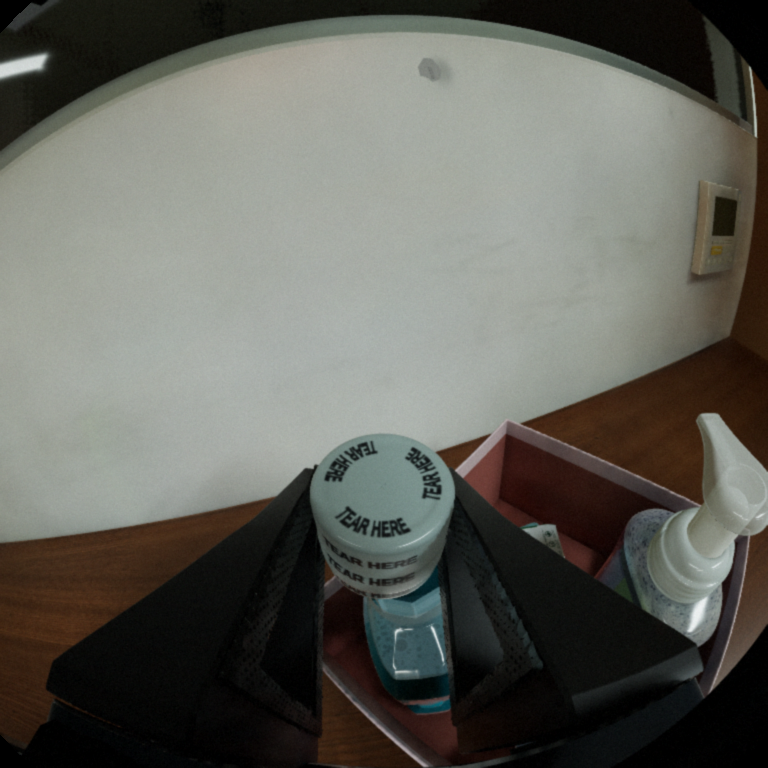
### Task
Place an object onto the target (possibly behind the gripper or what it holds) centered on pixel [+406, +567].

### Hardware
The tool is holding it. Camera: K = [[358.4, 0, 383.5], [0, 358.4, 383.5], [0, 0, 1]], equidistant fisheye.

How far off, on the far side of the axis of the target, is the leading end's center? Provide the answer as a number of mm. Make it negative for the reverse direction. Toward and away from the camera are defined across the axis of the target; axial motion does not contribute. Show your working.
Leading end at [382, 547], target at [406, 567]
Gap along the axis ≈ 10.4 mm
Pushed straight on, it lands at [387, 563]
Its miss has a component of 8.8 px farther from the camera
Scale that way ≈ 2.83 px/mm
Offset = 8.8 / 2.83 = 3.1 mm
=> +3.1

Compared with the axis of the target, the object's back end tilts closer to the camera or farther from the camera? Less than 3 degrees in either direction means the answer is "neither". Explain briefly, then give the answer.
If it were straight, the object would be seen about 31° from end-on
It's seen about 24° from end-on
Its back end leans 31 - 24 = 7° closer to the camera, so its leading end points farther from the camera
=> closer

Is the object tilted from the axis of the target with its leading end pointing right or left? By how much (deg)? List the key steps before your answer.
Leading end at [382, 547]
30 mm back along its center line: [382, 491]
If it were straight, that would be at [362, 480]
The difference has a component of 16.8 px right
At about 4.61 px/mm, that's 16.8 / 4.61 = 3.6 mm
Its back end leans asin(3.6 / 30) = 7° that way, so its leading end points left
=> left, 7 degrees

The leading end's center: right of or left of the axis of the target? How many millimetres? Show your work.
Leading end at [382, 547], target at [406, 567]
Gap along the axis ≈ 10.4 mm
Pushed straight on, it lands at [387, 563]
Its miss has a component of 16.6 px left
Scale that way ≈ 3.32 px/mm
Offset = 16.6 / 3.32 = 5.0 mm
=> left, 5.0 mm
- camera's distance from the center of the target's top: 11.2 cm
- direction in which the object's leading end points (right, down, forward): [0.00, 0.77, 0.64]
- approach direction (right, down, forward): [0.14, 0.82, 0.56]
